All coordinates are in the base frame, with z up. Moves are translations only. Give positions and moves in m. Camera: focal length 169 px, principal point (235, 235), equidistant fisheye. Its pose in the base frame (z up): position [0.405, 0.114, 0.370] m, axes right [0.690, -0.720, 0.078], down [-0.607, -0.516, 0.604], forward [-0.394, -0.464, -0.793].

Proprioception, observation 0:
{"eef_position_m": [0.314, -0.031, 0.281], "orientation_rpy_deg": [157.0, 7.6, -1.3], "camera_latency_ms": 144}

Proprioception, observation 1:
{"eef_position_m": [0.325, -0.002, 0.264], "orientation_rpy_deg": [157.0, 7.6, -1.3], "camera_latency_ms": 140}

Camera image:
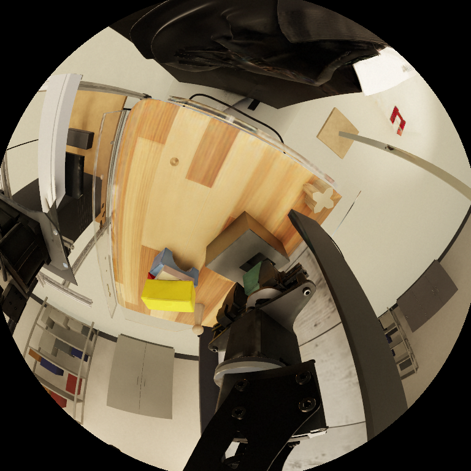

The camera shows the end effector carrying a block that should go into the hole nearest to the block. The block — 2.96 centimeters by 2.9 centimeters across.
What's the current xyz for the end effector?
[0.325, -0.002, 0.264]

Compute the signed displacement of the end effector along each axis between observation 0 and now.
[0.011, 0.029, -0.017]
